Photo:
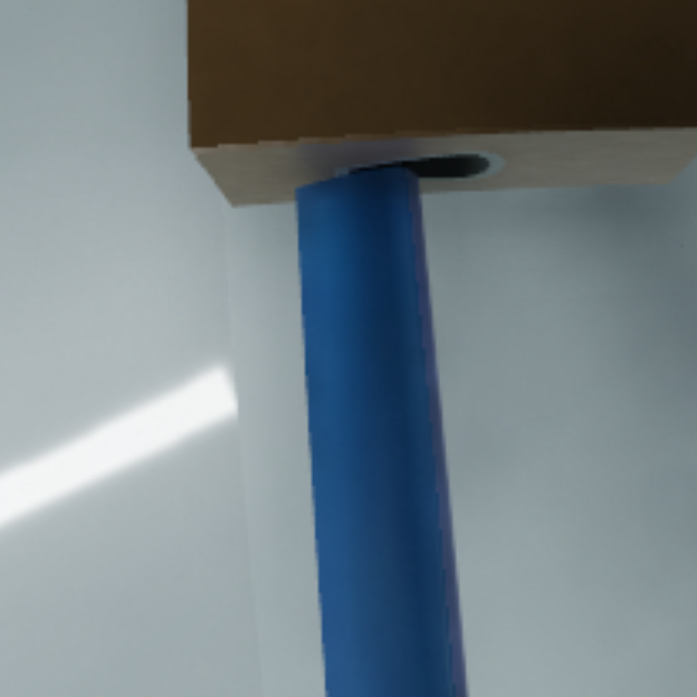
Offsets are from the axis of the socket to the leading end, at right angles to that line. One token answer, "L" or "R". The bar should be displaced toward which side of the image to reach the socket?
R
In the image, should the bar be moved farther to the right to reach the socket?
Yes
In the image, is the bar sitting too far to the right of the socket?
No
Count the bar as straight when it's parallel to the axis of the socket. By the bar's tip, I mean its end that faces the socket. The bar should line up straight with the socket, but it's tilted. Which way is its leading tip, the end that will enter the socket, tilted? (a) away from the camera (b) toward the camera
a
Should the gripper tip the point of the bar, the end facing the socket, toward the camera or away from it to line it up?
Toward the camera
